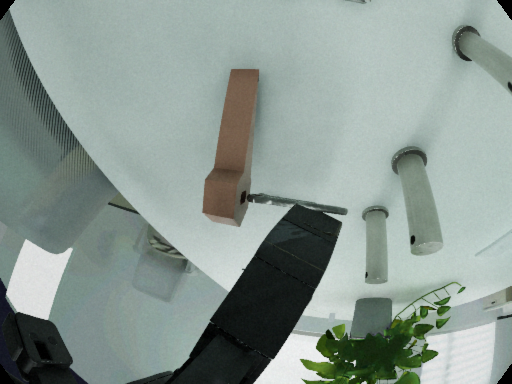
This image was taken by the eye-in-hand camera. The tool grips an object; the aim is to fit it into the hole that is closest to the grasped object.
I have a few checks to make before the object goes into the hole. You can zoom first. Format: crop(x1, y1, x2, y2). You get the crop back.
crop(220, 140, 320, 240)
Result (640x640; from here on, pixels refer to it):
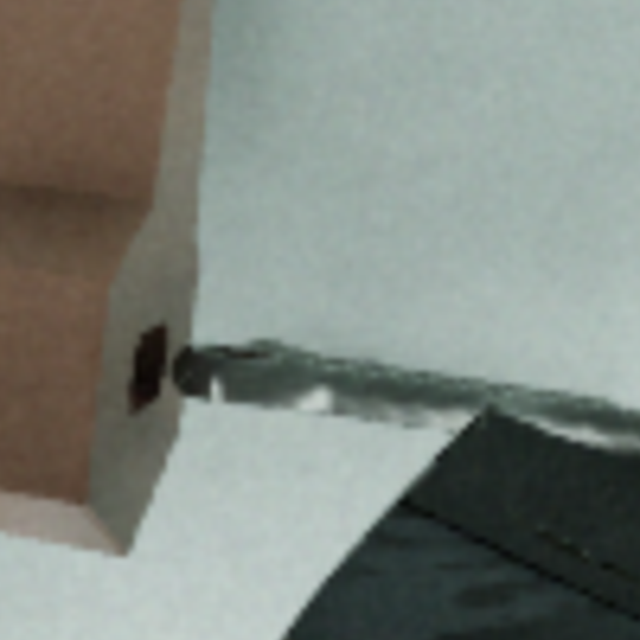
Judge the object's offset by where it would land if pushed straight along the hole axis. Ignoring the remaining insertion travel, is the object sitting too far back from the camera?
Yes.
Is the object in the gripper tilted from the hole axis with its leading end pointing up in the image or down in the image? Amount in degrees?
0°
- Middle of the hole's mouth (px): (149, 367)
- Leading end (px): (172, 366)
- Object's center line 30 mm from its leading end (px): (534, 420)
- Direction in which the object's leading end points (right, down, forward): [-0.97, -0.14, 0.18]
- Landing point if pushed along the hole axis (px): (159, 364)
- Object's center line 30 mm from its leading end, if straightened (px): (534, 423)
